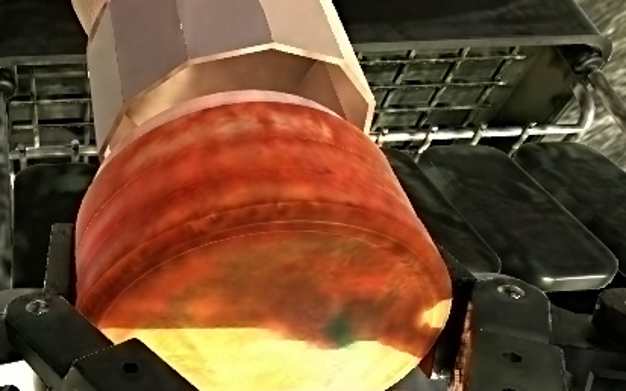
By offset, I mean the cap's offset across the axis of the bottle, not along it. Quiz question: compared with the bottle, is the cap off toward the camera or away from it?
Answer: Away from it
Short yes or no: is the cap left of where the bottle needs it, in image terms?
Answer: Yes
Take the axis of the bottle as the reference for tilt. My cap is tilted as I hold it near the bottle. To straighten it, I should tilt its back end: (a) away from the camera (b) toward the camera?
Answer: a
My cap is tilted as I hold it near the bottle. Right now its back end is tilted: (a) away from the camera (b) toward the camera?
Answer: b
